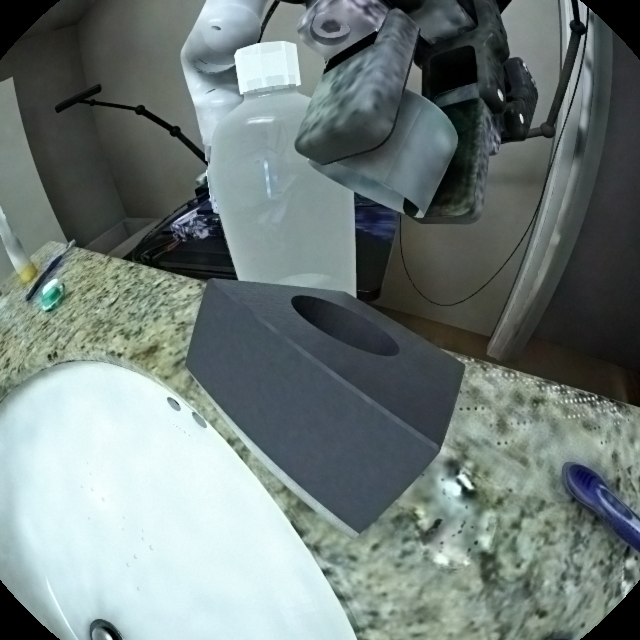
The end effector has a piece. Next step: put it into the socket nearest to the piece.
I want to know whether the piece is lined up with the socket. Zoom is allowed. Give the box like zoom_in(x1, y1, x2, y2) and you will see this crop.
zoom_in(130, 130, 470, 470)
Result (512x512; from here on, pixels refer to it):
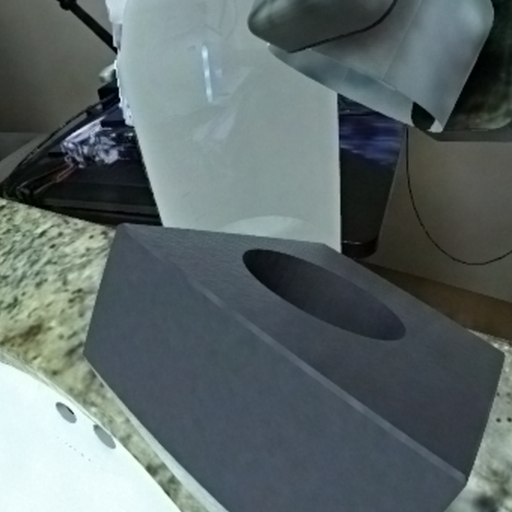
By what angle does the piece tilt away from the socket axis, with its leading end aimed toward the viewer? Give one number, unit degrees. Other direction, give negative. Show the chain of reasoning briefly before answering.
If it were straight, the piece would be seen about 101° from end-on
It's seen about 99° from end-on
Its rear end leans 101 - 99 = 2° toward the viewer, so its leading end points away from the viewer
Answer: -2
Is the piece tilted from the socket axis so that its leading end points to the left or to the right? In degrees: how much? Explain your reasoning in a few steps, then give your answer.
Leading end at [354, 87]
10 mm back along its center line: [380, 35]
If it were straight, that would be at [379, 36]
The difference has a component of 1.6 px to the right
At about 6.22 px/mm, that's 1.6 / 6.22 = 0.3 mm
Its rear end leans asin(0.3 / 10) = 2° that way, so its leading end points to the left
Answer: Left, 2°
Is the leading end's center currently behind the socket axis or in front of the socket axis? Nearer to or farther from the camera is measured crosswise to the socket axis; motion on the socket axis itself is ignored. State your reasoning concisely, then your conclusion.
Leading end at [354, 87], socket at [326, 290]
Gap along the axis ≈ 34.0 mm
Pushed straight in, it lands at [269, 274]
Its miss has a component of 10.2 px toward the viewer
Scale that way ≈ 1.52 px/mm
Offset = 10.2 / 1.52 = 6.7 mm
Answer: In front
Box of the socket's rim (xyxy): [242, 249, 405, 340]
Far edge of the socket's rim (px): [330, 270]
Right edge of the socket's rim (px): [405, 328]
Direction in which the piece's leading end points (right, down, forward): [-0.42, 0.85, 0.32]
